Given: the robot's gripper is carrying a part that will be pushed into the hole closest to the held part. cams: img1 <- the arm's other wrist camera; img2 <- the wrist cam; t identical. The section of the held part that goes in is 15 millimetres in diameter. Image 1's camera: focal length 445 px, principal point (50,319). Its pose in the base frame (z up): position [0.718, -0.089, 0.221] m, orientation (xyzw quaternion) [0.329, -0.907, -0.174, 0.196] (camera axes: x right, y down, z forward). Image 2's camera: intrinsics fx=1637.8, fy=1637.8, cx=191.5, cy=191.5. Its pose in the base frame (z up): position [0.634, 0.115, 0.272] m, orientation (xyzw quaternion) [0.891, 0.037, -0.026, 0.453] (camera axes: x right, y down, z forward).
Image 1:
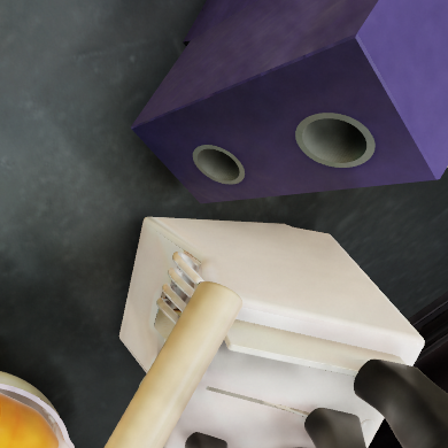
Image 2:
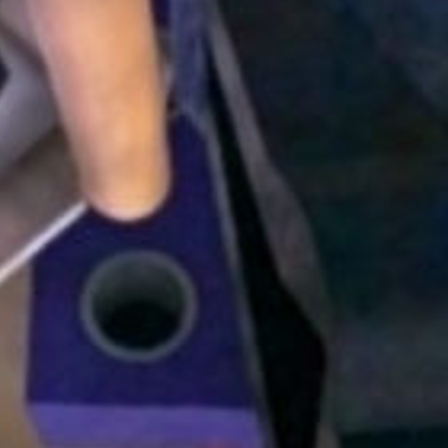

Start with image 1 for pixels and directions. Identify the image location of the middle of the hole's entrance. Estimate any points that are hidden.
(333,141)

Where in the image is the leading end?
(221,292)

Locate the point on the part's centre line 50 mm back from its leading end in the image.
(143,432)

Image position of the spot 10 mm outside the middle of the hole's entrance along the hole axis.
(316,167)

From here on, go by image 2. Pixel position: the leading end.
(127,179)

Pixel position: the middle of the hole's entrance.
(138,304)

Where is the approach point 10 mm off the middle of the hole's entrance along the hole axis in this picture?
(138,292)

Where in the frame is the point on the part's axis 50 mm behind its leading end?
(101,74)

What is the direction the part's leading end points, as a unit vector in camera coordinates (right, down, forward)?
[0.03, 0.28, 0.96]

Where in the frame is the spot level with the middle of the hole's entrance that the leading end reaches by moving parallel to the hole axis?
(133,271)

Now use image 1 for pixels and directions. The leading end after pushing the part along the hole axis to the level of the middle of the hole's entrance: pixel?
(314,148)

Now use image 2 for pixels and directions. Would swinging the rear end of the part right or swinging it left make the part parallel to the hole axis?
right

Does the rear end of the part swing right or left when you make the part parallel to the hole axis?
right

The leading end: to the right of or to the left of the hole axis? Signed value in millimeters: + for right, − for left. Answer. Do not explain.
-0.5

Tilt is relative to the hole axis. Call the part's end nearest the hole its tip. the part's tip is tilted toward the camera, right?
no

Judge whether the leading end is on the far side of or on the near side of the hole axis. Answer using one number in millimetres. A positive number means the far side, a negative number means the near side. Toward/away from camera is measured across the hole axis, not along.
7.0

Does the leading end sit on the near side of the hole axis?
no
